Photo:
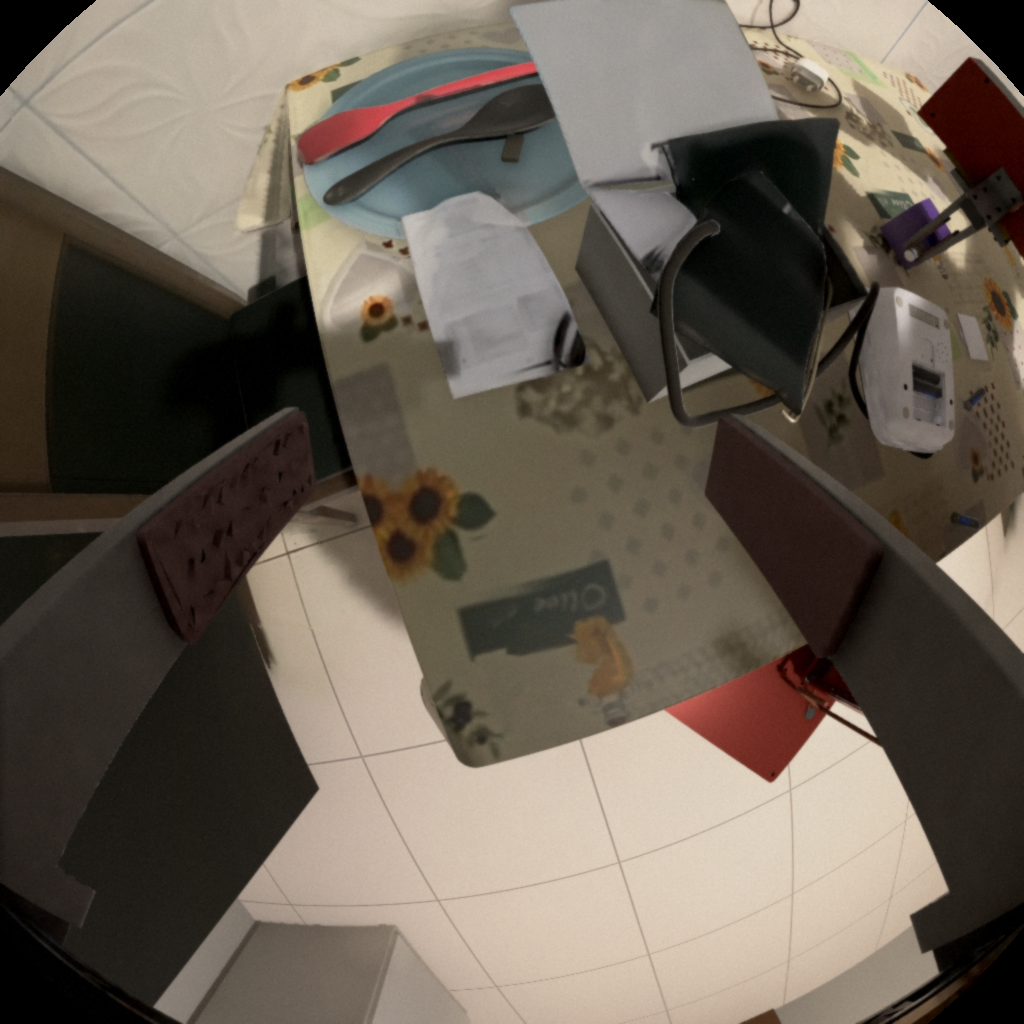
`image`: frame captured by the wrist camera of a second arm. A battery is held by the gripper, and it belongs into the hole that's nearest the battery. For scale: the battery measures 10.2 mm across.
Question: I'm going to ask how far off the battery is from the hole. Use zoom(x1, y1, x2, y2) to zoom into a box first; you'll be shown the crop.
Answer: zoom(880, 200, 980, 300)
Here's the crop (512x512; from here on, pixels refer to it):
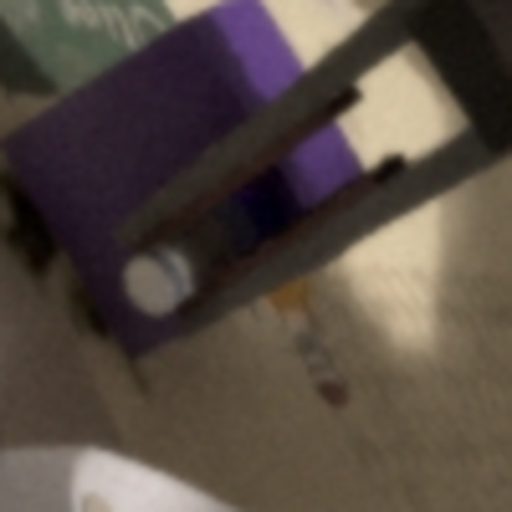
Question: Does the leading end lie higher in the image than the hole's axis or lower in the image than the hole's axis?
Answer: lower
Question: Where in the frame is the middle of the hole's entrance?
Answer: (258, 217)
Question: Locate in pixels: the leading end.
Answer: (234, 221)
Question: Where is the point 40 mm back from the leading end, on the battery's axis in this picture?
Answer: (157, 280)
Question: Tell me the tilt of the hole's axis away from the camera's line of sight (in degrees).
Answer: 27 deg
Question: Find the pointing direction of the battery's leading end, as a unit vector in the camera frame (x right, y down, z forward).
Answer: [0.82, -0.57, -0.02]
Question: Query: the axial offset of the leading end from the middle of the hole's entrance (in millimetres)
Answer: 2.4 mm
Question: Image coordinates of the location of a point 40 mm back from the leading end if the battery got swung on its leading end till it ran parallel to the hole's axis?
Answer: (158, 271)
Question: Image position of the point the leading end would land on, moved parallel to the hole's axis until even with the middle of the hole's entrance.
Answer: (238, 219)
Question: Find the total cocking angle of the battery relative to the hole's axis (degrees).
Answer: 2 deg
